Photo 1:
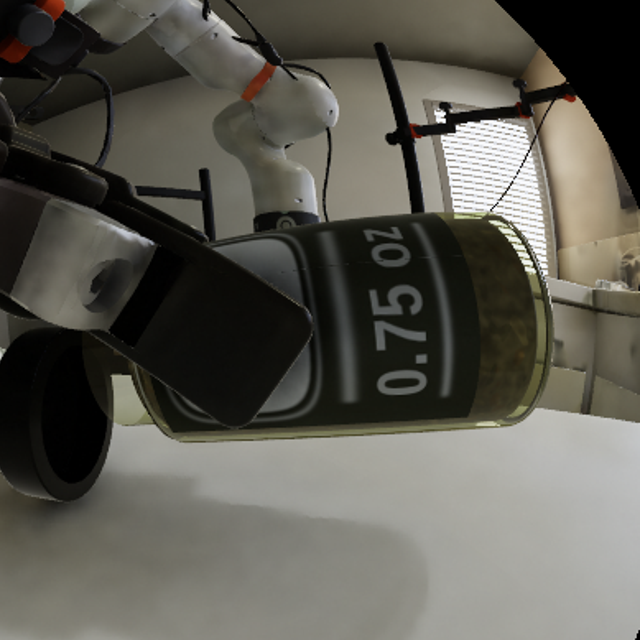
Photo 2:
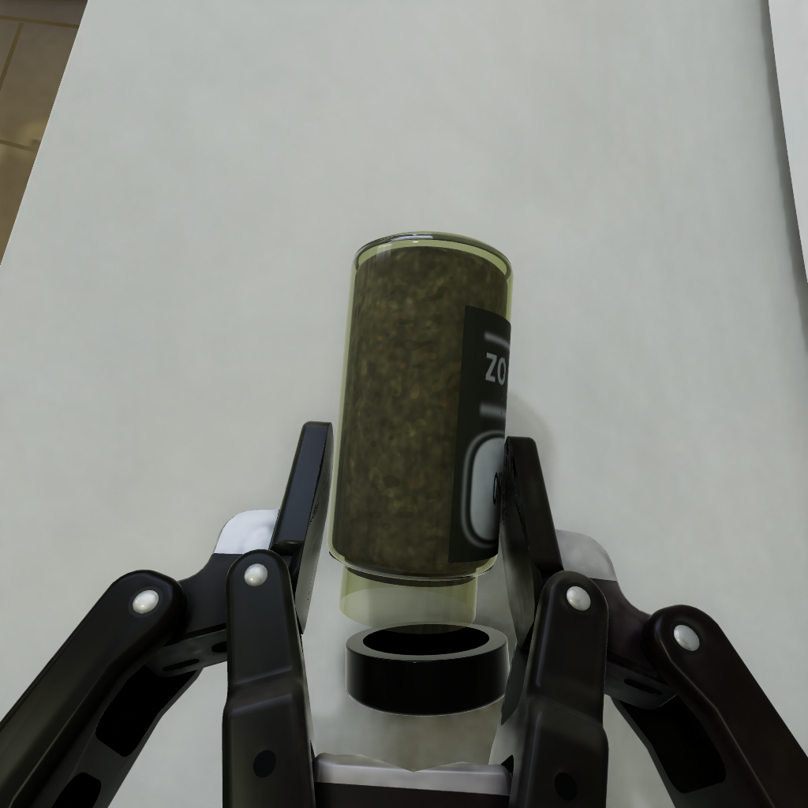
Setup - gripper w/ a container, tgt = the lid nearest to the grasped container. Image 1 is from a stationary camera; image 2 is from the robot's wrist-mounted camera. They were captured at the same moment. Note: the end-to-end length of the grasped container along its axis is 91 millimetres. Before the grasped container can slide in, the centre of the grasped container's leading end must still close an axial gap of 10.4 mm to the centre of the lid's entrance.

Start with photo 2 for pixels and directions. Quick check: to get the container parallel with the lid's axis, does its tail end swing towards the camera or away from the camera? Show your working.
If it were straight, the container would be seen about 80° from end-on
It's seen about 72° from end-on
Its tail end leans 80 - 72 = 8° towards the camera, so its leading end points away from the camera
=> away
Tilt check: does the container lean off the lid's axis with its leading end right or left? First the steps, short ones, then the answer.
Leading end at (406, 607)
50 mm back along its center line: (421, 412)
If it were straight, that would be at (400, 415)
The difference has a component of 20.5 px right
At about 3.69 px/mm, that's 20.5 / 3.69 = 5.6 mm
Its tail end leans asin(5.6 / 50) = 6° that way, so its leading end points left
=> left
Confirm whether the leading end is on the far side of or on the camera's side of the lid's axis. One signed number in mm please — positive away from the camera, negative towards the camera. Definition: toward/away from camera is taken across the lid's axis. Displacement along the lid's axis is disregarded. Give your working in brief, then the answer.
Photo 2: leading end at (406, 607), lid at (425, 637)
Photo 1: leading end at (123, 355), lid at (79, 414)
Let g be the gap along the axis, d the offset away from photo 2's camera, and s the offset to the right in photo 2
s ≈ -4.8 mm
In photo 2 it looks 7.0 mm out along the axis: 0.98 g + 0.22 d = 7.0
In photo 1 it looks -15.0 mm across the axis (down is positive): 0.97 d + 0.25 s = -15.0
Solving: g = 10.3 mm, d = -14.2 mm
=> -14.2
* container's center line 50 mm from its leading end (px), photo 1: (335, 329)
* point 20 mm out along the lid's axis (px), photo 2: (422, 562)
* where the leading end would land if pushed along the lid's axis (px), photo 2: (408, 652)
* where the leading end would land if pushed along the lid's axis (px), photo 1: (85, 356)
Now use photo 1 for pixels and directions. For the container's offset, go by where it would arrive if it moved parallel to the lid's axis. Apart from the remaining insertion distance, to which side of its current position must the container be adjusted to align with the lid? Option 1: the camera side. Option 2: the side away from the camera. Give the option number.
1
